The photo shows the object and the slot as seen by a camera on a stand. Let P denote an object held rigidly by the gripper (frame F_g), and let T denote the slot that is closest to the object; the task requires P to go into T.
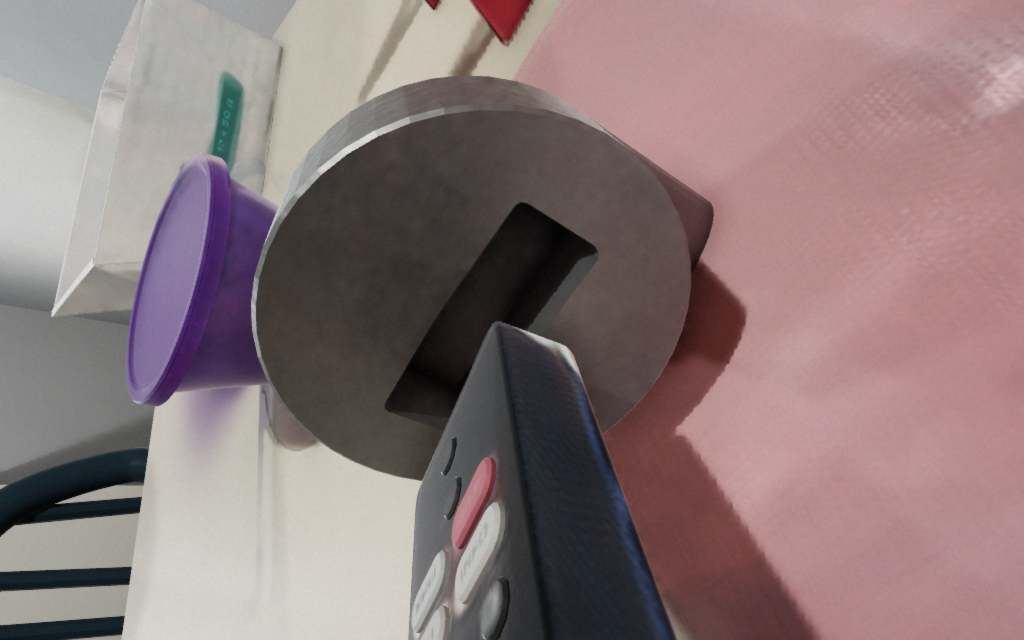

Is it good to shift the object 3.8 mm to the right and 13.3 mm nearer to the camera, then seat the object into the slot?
No. Tilt the object's rear end 5 deg to the right and 4 deg further from the camera, pivoting on its leading end. Roll it 11 deg clockwise, as seen from its rear end. Then make that move, and push it straight in.

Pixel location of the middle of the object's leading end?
x=487, y=420

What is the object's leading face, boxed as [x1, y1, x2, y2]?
[422, 321, 556, 501]

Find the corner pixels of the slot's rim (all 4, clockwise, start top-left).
x=515, y=196, x=606, y=248, x=464, y=437, x=377, y=408

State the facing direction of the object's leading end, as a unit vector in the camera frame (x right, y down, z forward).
[-0.10, -0.49, 0.87]

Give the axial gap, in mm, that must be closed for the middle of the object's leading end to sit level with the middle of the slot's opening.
8.3 mm

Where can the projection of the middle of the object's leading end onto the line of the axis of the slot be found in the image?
x=494, y=358

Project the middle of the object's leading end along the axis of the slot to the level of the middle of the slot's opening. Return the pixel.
x=480, y=391
